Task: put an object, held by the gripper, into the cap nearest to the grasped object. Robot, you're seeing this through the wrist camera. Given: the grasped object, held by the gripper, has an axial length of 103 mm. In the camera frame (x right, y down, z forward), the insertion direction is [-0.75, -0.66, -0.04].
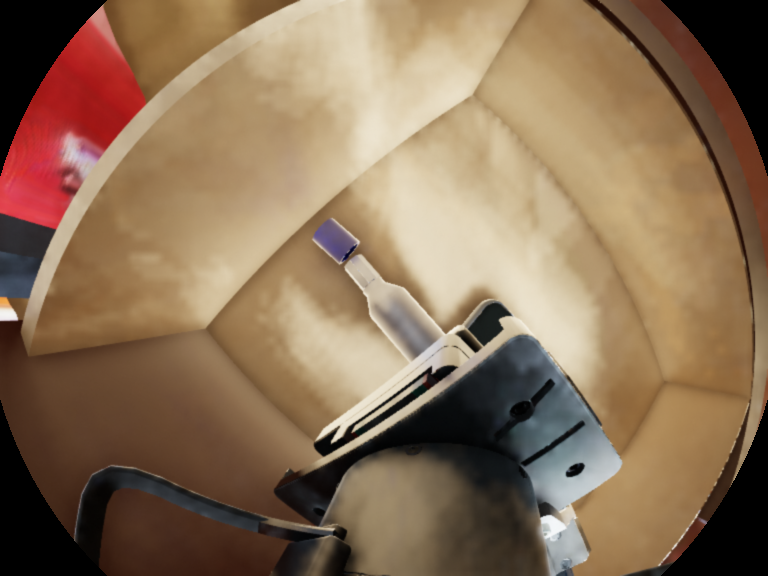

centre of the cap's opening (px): [349, 252]
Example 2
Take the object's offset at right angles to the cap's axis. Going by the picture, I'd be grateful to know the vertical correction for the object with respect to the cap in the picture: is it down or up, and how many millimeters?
Up, 2.6 mm
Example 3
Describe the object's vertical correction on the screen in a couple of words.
Move it up
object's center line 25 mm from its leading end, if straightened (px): [383, 289]
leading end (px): [353, 262]
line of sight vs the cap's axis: 82°
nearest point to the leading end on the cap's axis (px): [355, 258]
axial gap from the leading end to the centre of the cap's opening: 4.8 mm
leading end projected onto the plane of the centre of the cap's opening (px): [347, 256]
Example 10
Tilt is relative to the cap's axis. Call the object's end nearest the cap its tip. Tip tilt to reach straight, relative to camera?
15° toward the camera.
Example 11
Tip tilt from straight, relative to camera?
15° away from the camera.
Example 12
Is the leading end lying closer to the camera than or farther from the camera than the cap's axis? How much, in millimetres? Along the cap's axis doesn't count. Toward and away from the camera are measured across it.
Unclear from this view: probably between 6.0 mm closer and 12.0 mm farther. A closer look or another angle would help.
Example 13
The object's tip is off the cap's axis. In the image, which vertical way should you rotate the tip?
Down
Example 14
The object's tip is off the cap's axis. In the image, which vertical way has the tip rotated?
Up
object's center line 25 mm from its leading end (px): [379, 292]
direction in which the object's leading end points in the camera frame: [-0.64, -0.73, 0.22]
